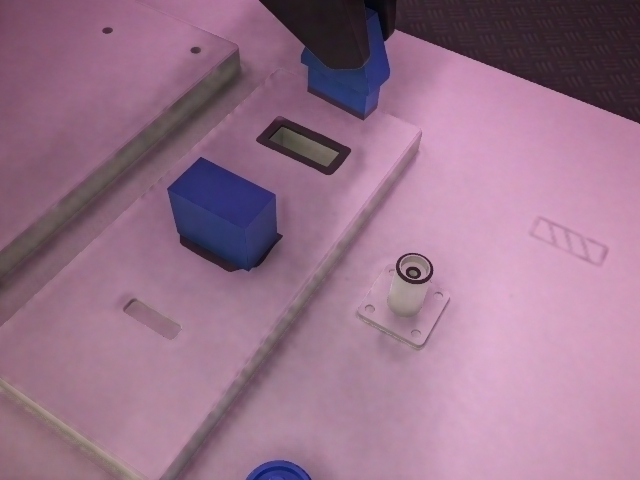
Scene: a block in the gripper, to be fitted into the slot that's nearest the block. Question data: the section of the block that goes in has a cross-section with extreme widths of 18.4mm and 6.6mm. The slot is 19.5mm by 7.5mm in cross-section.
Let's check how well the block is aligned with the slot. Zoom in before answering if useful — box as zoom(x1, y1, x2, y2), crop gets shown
zoom(170, 0, 430, 260)
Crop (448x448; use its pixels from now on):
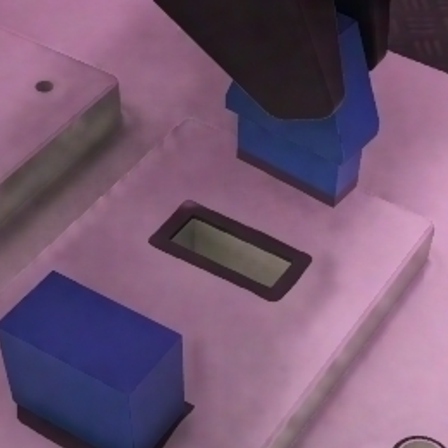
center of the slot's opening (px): [230, 249]
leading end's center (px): [296, 171]
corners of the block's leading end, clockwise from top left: [236, 157], [261, 136], [357, 185], [333, 208]
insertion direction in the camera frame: [-0.05, 0.60, 0.80]
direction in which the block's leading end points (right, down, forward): [-0.04, 0.60, 0.80]
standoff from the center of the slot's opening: 11.5 mm
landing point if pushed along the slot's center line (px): [291, 226]
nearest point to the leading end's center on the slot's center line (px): [232, 194]

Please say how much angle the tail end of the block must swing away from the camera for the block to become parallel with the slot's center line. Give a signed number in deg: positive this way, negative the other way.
0

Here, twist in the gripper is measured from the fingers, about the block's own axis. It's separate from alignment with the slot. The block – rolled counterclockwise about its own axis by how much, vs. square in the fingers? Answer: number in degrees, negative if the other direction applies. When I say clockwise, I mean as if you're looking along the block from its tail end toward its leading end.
-5

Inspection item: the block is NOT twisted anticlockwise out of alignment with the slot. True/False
True

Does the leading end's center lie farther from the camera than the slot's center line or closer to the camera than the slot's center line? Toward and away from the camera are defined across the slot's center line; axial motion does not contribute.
farther
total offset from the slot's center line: 11.3 mm
